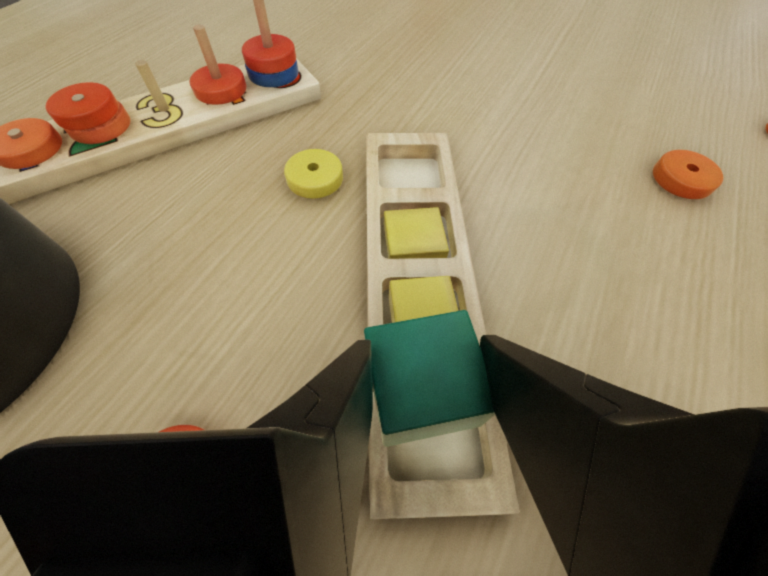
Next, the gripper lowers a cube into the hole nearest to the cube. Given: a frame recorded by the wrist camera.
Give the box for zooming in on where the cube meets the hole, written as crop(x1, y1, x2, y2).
crop(280, 290, 560, 570)
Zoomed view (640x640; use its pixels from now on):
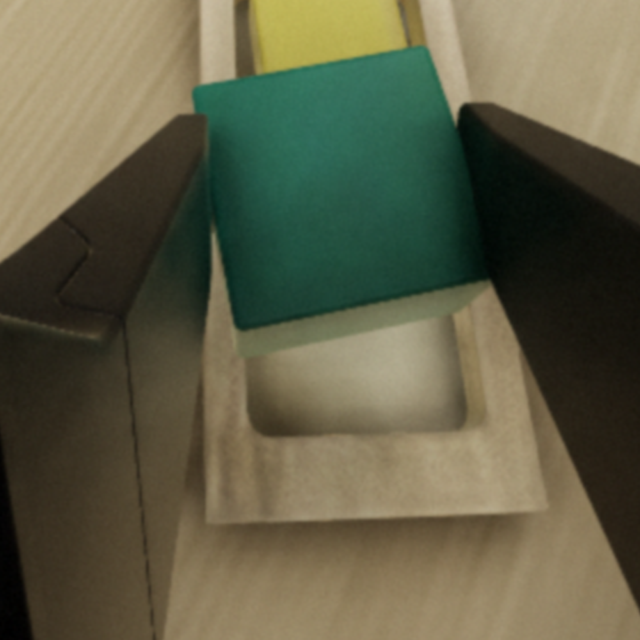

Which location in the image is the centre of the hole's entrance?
(356, 307)

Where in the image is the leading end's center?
(324, 226)

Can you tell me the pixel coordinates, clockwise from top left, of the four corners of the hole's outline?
(239, 199), (451, 194), (491, 430), (246, 438)

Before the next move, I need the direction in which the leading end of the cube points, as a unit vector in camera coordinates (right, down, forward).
[0.00, 0.52, 0.86]

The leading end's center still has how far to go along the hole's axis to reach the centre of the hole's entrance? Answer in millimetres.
Can't tell exactly when looking along the axis: roughly 15 to 32 mm. A side view would help.

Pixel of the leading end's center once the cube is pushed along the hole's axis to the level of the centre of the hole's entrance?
(309, 265)

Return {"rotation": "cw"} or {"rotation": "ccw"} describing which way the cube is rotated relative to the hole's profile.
{"rotation": "ccw"}

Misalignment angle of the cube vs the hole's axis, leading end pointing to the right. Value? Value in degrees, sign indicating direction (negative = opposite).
1

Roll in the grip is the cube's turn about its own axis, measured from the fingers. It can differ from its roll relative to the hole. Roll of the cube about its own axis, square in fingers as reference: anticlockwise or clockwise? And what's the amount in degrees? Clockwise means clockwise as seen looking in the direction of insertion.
9 deg anticlockwise

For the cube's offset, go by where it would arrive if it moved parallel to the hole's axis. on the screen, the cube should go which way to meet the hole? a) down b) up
a

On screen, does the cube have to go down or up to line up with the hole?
Down

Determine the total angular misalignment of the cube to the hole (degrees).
1
